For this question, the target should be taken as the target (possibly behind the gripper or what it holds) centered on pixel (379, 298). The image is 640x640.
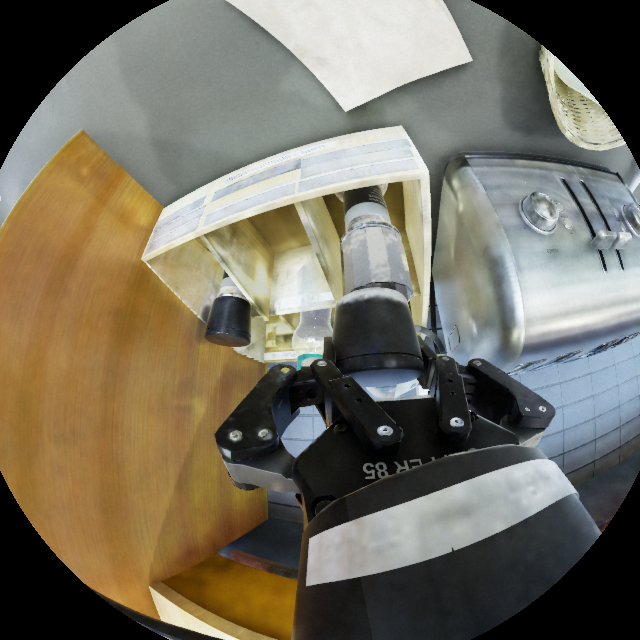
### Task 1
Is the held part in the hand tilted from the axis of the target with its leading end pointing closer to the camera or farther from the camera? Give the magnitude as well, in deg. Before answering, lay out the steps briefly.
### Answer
If it were straight, the held part would be seen about 66° from end-on
It's seen about 62° from end-on
Its tail end leans 66 - 62 = 4° closer to the camera, so its leading end points farther from the camera
So: farther, 4 degrees
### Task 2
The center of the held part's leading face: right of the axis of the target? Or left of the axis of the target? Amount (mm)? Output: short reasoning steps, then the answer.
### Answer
Leading end at [371, 306], target at [379, 298]
Gap along the axis ≈ 6.8 mm
Pushed straight on, it lands at [370, 297]
Its miss has a component of 8.6 px left
Scale that way ≈ 1.39 px/mm
Offset = 8.6 / 1.39 = 6.2 mm
So: left, 6.2 mm
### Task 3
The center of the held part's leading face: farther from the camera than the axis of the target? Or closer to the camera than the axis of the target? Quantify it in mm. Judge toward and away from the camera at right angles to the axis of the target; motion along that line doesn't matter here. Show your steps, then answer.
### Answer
Leading end at [371, 306], target at [379, 298]
Gap along the axis ≈ 6.8 mm
Pushed straight on, it lands at [370, 297]
Its miss has a component of 2.2 px closer to the camera
Scale that way ≈ 0.61 px/mm
Offset = 2.2 / 0.61 = 3.6 mm
So: closer, 3.6 mm
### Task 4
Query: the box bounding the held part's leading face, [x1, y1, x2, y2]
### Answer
[335, 286, 406, 320]
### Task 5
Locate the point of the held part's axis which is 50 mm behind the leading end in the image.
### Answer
[376, 377]
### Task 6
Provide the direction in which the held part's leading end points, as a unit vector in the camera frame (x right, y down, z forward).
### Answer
[0.02, -0.91, 0.42]
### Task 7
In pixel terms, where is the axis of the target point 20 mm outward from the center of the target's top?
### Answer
[382, 324]
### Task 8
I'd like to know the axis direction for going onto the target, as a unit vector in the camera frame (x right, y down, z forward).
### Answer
[0.00, -0.93, 0.37]
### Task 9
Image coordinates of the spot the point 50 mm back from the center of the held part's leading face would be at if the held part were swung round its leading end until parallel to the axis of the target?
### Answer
[376, 378]
